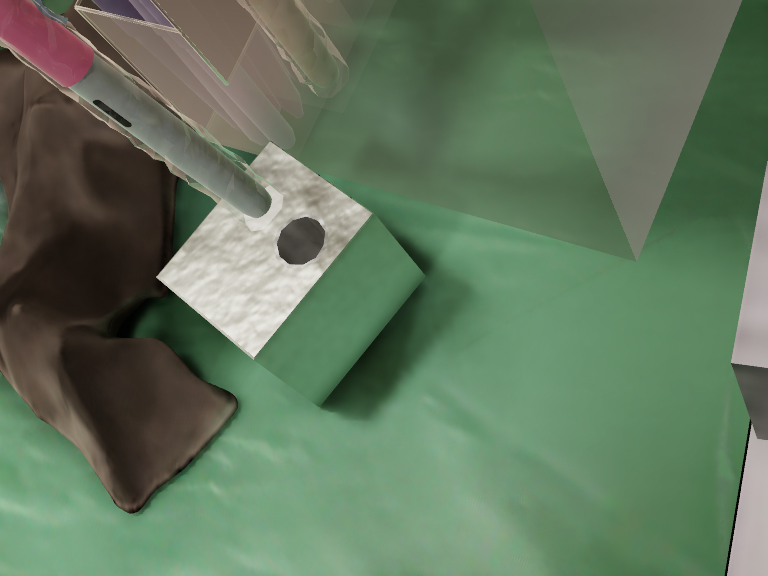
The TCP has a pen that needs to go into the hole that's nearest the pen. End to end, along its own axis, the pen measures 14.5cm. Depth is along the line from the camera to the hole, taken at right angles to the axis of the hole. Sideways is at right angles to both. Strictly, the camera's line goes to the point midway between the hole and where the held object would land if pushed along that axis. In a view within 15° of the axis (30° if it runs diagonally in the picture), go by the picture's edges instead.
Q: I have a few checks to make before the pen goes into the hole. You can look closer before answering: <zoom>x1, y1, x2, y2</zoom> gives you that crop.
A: <zoom>100, 50, 360, 310</zoom>
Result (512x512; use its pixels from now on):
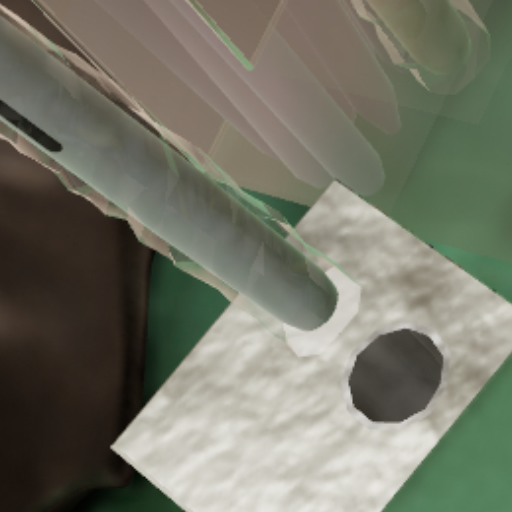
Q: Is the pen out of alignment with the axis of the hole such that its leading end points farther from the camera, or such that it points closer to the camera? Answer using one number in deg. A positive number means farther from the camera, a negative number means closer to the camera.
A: -16
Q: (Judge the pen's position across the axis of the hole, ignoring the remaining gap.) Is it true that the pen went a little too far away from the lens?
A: Yes
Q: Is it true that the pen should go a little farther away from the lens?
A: No
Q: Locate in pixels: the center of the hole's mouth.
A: [395, 375]
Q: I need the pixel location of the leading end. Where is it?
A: [321, 311]
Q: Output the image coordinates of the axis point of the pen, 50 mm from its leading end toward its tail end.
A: [105, 148]
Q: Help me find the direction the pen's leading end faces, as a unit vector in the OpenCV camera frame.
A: [0.57, 0.43, 0.70]
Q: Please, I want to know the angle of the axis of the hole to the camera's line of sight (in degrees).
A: 34°
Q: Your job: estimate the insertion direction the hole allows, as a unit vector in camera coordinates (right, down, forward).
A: [0.34, 0.36, 0.87]
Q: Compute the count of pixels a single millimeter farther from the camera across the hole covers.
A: 4.9
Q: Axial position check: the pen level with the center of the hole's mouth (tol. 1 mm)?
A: no
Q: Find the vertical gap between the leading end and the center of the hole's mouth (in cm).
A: 2.42 cm
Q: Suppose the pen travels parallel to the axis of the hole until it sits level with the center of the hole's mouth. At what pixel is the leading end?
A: [381, 371]
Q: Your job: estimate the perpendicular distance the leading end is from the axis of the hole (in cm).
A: 0.30 cm
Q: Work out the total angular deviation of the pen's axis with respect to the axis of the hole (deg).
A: 17°
